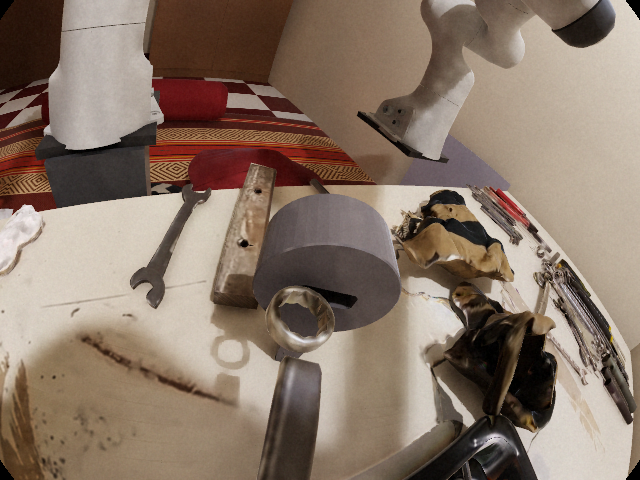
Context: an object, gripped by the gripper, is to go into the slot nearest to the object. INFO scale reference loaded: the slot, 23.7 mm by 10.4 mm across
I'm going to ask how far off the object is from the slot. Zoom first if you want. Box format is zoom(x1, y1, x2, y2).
zoom(120, 100, 500, 480)
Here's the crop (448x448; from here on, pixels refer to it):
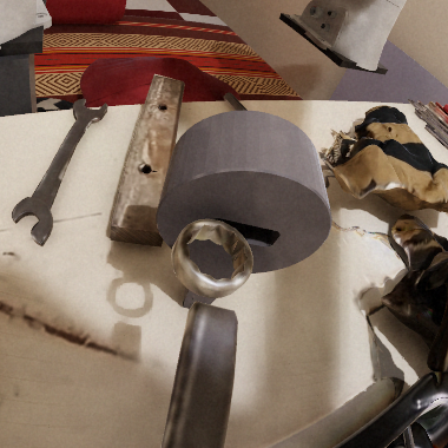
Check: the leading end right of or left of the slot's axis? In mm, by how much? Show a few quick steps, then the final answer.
Leading end at [218, 226], slot at [243, 233]
Gap along the axis ≈ 5.3 mm
Pushed straight in, it lands at [219, 212]
Its miss has a component of 25.3 px left
Scale that way ≈ 3.14 px/mm
Offset = 25.3 / 3.14 = 8.1 mm
So: left, 8.1 mm
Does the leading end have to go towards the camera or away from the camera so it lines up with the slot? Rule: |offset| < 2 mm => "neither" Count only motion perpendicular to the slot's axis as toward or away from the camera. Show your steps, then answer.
Leading end at [218, 226], slot at [243, 233]
Gap along the axis ≈ 5.3 mm
Pushed straight in, it lands at [219, 212]
Its miss has a component of 19.7 px towards the camera
Scale that way ≈ 1.86 px/mm
Offset = 19.7 / 1.86 = 10.6 mm
So: away
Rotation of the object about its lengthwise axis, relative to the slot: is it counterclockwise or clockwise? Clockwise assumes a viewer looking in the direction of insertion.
clockwise
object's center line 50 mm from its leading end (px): [185, 400]
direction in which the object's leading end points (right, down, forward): [0.12, -0.67, 0.73]
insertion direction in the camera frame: [0.03, -0.68, 0.73]
